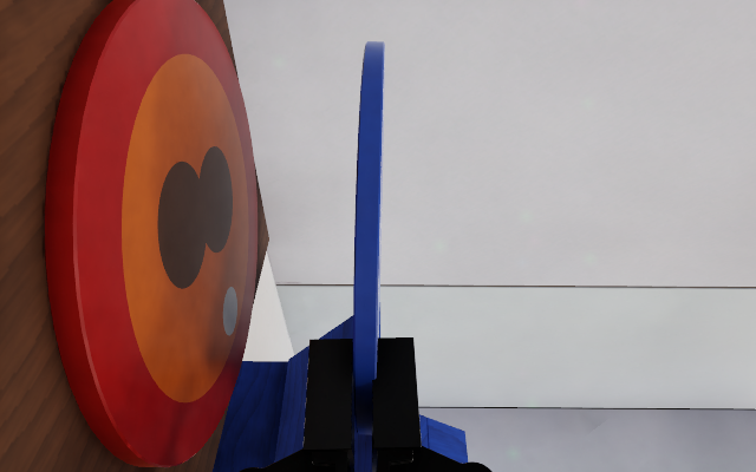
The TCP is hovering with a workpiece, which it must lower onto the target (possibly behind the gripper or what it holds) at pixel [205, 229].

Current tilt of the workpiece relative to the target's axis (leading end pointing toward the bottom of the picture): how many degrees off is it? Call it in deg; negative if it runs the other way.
-1
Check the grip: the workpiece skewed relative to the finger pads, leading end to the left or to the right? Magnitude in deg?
Left, 87 degrees
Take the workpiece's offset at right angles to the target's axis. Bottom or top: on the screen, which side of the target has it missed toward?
bottom
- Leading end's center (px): [364, 237]
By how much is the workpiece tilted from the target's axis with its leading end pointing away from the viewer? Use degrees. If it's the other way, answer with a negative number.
0
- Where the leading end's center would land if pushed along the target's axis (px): [232, 236]
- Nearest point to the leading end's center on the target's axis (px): [362, 230]
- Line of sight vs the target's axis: 71 degrees
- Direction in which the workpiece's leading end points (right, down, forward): [-1.00, -0.02, 0.01]
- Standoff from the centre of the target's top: 33.1 mm
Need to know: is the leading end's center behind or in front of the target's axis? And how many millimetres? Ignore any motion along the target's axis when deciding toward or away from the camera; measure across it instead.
Behind, 19.8 mm
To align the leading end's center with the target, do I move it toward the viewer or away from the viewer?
Toward
